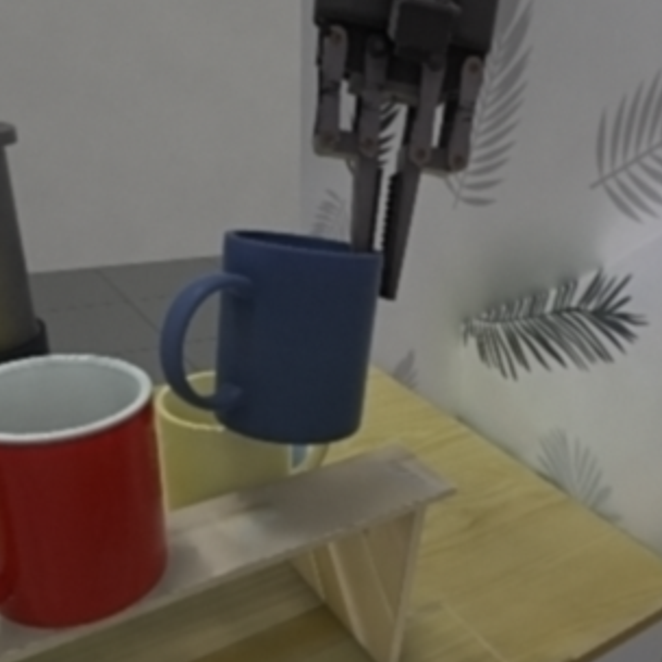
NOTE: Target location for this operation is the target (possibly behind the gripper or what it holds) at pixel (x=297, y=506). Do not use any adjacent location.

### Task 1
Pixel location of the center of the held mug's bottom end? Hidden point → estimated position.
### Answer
(288, 420)

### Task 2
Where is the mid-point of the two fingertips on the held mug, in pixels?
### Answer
(371, 291)

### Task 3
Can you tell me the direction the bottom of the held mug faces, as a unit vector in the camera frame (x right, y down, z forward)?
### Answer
[-0.14, 0.94, 0.30]

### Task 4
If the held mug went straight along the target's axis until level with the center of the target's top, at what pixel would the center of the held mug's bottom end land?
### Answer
(288, 497)

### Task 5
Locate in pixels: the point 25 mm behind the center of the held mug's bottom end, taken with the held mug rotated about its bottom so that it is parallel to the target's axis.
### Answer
(288, 378)

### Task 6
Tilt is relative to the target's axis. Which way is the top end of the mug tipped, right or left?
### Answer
It's tipped right.

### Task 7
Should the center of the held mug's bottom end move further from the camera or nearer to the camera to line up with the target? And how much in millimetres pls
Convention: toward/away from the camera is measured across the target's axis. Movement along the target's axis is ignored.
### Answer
nearer, 9.0 mm

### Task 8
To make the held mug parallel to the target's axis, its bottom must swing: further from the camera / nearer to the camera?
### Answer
further

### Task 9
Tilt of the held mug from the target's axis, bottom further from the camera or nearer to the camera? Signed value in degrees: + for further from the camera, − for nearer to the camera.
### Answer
-9
